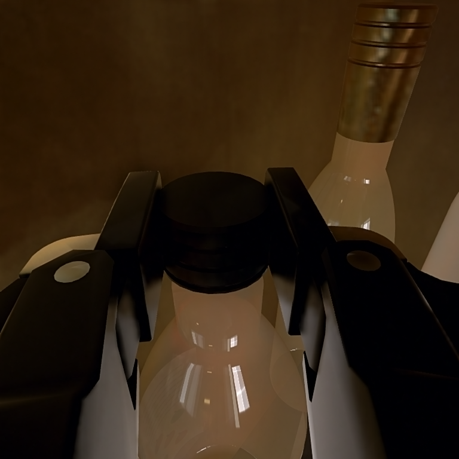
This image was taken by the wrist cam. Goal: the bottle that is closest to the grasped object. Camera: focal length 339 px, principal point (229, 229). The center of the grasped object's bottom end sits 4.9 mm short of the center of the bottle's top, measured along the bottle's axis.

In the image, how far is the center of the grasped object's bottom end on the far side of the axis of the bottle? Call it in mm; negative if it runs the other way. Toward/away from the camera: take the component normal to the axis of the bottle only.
+5
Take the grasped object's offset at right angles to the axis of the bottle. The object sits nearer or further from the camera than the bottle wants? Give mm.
Further, 5 mm.
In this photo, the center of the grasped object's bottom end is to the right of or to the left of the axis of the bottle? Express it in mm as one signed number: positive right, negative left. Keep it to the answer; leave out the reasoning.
0
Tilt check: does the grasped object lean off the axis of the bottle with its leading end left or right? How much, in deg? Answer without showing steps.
0°
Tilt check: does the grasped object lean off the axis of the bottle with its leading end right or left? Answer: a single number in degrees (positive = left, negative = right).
0
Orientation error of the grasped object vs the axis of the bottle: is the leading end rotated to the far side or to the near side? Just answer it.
near side
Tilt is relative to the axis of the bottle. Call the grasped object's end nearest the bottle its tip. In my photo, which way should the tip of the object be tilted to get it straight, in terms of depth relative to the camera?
Away from the camera
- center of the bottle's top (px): (217, 280)
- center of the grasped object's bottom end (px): (215, 255)
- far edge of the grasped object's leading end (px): (215, 225)
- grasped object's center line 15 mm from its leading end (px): (214, 209)
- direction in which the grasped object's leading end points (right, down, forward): [0.00, 0.82, 0.57]
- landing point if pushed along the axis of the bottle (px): (216, 268)
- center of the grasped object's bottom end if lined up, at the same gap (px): (217, 267)
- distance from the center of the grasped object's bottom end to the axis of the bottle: 5 mm
